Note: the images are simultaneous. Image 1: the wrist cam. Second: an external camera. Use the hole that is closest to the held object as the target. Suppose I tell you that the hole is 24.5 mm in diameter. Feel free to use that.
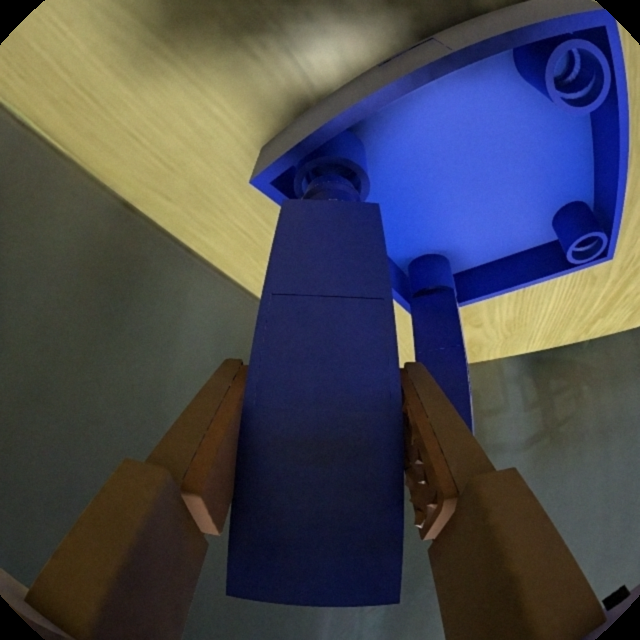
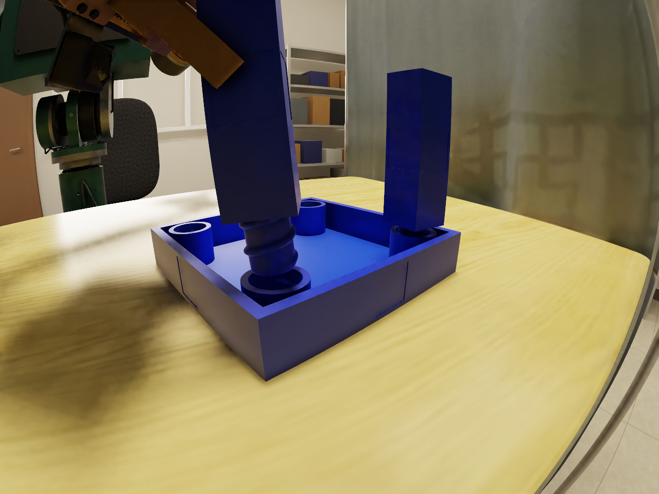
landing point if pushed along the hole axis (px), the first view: (330, 187)
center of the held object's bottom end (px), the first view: (330, 195)
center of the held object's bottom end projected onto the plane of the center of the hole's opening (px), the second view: (274, 278)
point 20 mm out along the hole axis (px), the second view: (273, 234)
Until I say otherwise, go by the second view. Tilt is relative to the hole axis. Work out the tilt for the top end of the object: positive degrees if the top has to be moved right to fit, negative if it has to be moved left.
+6°
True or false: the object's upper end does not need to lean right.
false
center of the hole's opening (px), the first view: (331, 187)
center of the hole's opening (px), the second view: (275, 277)
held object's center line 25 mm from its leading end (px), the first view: (329, 235)
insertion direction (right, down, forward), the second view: [-0.01, 0.94, 0.33]
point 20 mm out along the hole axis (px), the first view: (330, 220)
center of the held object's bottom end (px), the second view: (274, 266)
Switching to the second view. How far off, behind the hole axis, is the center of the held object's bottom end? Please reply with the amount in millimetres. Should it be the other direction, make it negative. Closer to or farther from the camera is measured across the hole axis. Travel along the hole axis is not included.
-0.4
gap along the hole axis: 5.4 mm
